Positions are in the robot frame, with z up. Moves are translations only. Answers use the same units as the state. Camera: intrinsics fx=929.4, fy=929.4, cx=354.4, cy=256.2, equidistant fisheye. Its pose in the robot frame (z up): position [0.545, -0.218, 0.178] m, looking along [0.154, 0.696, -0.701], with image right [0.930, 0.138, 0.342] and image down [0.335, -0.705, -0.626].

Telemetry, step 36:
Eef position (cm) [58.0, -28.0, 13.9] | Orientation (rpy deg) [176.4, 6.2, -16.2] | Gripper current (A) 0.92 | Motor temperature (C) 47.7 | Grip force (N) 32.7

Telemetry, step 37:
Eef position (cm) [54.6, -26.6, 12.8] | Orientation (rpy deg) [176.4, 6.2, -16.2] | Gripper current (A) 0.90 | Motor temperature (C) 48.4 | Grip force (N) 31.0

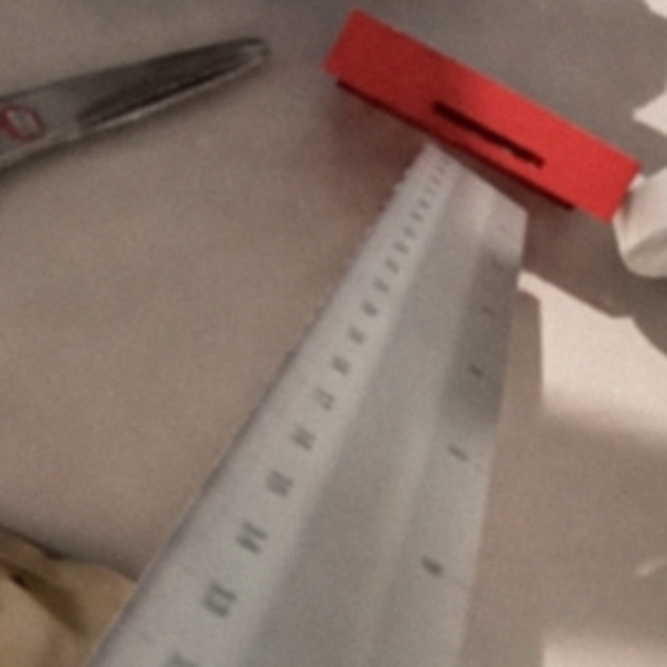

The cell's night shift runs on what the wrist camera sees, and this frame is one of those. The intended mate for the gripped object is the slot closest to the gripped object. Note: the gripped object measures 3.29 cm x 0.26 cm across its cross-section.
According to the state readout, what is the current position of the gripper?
[54.6, -26.6, 12.8]
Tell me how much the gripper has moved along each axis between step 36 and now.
[-3.4, 1.4, -1.1]
